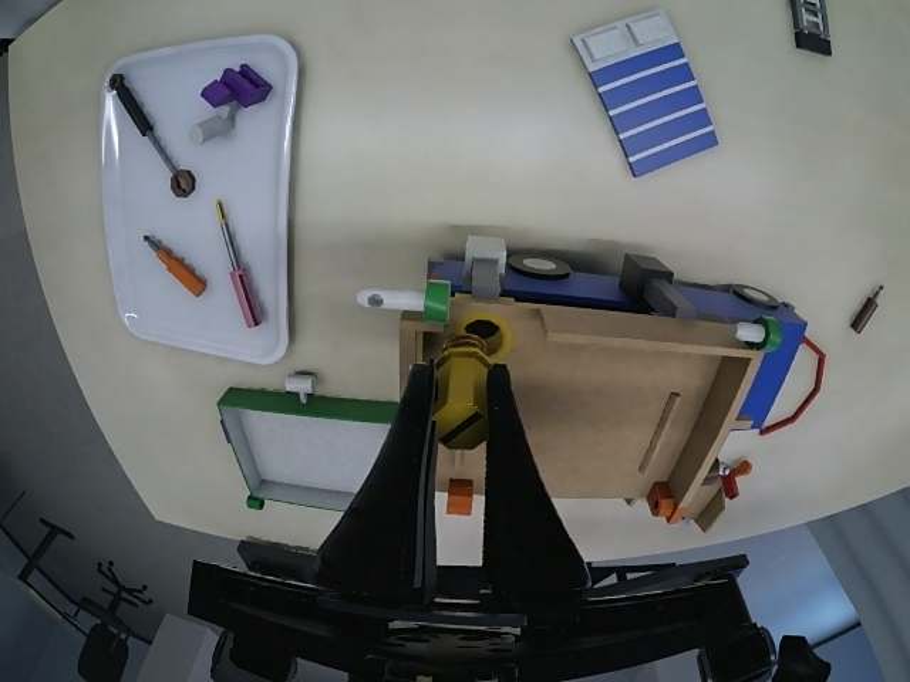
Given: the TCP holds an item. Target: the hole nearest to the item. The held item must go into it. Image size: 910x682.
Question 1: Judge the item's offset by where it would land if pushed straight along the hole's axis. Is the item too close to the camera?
Yes.

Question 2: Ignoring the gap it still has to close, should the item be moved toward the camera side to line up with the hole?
No

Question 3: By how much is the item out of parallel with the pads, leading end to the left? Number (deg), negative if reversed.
+1

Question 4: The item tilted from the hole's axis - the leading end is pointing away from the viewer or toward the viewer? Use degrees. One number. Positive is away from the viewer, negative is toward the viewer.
0
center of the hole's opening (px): x=481, y=340
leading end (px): x=465, y=347
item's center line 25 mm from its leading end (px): x=463, y=380
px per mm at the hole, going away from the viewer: 1.9
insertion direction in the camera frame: [0.05, -0.47, 0.88]
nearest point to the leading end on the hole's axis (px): x=481, y=356
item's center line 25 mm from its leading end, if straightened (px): x=462, y=380
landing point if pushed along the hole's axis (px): x=466, y=331
